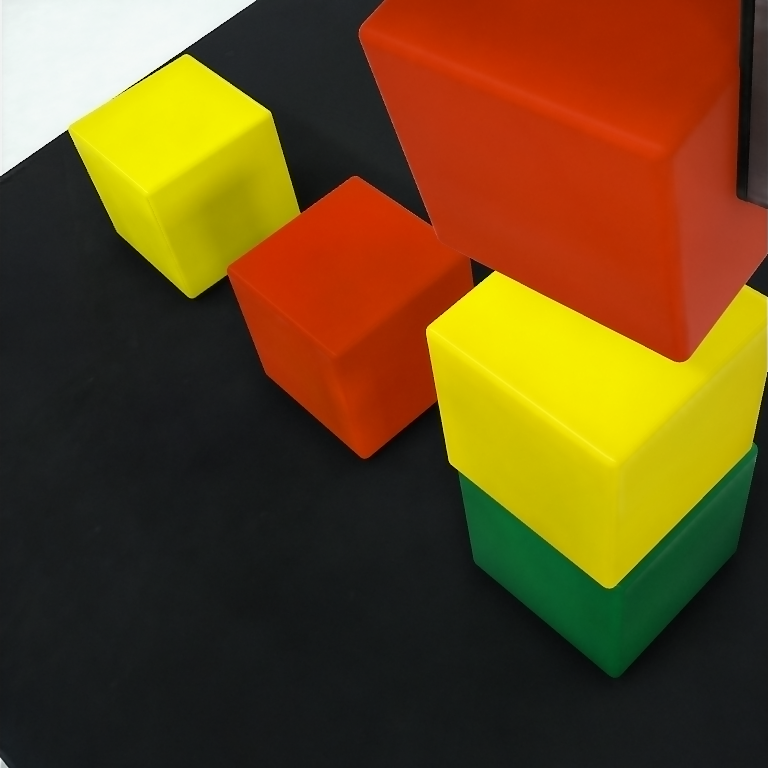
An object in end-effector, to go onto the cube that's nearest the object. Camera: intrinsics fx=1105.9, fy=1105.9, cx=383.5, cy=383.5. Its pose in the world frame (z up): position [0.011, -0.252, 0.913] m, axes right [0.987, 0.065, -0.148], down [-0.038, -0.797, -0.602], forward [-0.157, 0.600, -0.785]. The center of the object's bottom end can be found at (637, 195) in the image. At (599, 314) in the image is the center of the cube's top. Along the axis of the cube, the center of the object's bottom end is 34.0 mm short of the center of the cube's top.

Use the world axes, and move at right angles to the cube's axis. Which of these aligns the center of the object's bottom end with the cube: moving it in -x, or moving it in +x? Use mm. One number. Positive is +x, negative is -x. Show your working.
Move right ≈ -6.2 mm, along [1.00, -0.08, 0.00]
Move away from the camera ≈ 2.6 mm, along [0.08, 1.00, 0.00]
x: -6.2 × 1.0 + 2.6 × 0.08 = -6.0 mm
Answer: -6.0
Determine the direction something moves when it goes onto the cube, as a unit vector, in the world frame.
[0.00, 0.00, -1.00]
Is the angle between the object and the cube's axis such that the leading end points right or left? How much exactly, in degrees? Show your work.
Leading end at (637, 195)
30 mm back along its center line: (621, 65)
If it were straight, that would be at (644, 45)
The difference has a component of 22.5 px left
At about 7.01 px/mm, that's 22.5 / 7.01 = 3.2 mm
Its upper end leans asin(3.2 / 30) = 6° that way, so its leading end points right
Answer: right, 6 deg
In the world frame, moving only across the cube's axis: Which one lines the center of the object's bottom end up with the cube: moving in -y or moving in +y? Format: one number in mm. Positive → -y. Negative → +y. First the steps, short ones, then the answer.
Move right ≈ -6.2 mm, along [1.00, -0.08, 0.00]
Move away from the camera ≈ 2.6 mm, along [0.08, 1.00, 0.00]
y: -6.2 × -0.08 + 2.6 × 1.0 = 3.1 mm
Answer: -3.1
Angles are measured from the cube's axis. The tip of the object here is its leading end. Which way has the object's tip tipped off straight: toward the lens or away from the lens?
Away from the lens, by 8°.
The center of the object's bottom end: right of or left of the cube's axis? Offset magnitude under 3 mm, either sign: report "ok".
right
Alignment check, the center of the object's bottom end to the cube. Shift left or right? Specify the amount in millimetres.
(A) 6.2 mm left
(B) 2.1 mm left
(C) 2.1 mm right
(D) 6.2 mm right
A
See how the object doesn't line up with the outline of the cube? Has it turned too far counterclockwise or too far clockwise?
counterclockwise
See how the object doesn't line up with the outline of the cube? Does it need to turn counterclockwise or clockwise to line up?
clockwise
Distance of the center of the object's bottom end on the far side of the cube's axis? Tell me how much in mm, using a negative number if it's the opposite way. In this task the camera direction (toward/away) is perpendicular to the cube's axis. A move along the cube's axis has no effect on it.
-2.6
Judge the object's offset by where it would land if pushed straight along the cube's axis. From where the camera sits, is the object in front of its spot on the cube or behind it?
in front
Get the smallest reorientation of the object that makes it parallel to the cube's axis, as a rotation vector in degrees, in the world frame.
[-7, 7, 0]
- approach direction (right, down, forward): [0.15, 0.60, 0.78]
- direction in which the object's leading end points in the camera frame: [0.27, 0.49, 0.83]
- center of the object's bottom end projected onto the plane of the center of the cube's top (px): (631, 325)
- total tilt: 10 deg
